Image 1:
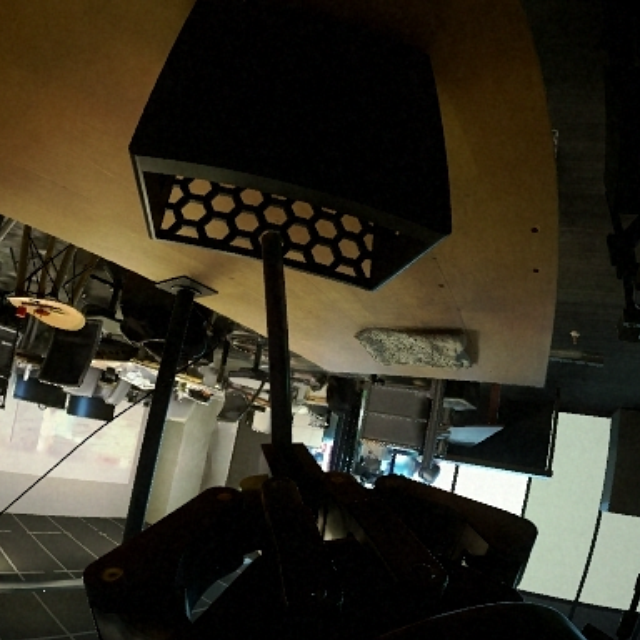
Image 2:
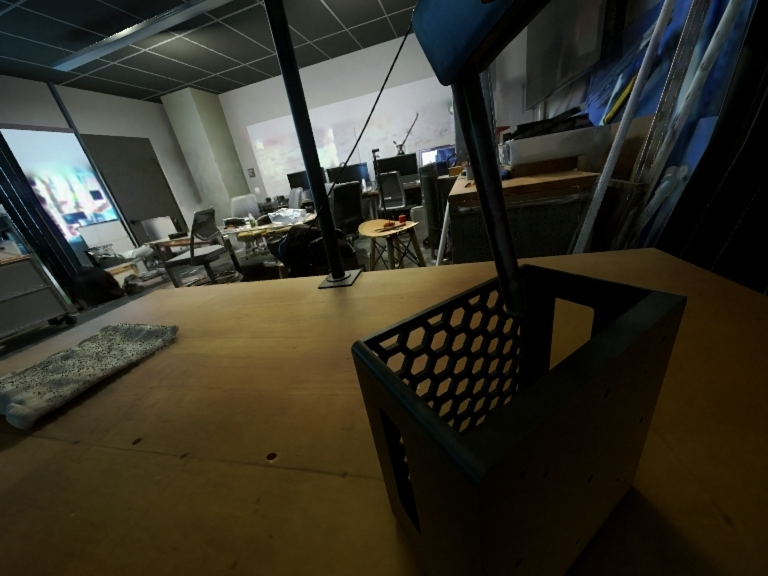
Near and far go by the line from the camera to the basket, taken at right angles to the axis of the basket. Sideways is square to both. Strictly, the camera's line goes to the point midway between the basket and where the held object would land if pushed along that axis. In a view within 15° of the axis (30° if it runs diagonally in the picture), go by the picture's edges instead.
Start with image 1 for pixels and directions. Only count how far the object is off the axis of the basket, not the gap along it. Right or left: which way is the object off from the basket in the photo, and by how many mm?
Left, 3 mm

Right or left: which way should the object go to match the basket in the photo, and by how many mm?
Right, 3 mm

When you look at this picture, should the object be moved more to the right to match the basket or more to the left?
right

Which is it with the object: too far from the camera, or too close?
Too close to the camera, 3 mm.

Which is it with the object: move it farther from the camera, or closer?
Move it farther from the camera, 3 mm.

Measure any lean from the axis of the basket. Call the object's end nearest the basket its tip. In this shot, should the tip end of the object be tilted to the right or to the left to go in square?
It should be tilted to the right.

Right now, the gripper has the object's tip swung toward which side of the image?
Left

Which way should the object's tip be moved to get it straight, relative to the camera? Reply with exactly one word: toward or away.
away

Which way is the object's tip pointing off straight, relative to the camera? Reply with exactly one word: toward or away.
toward
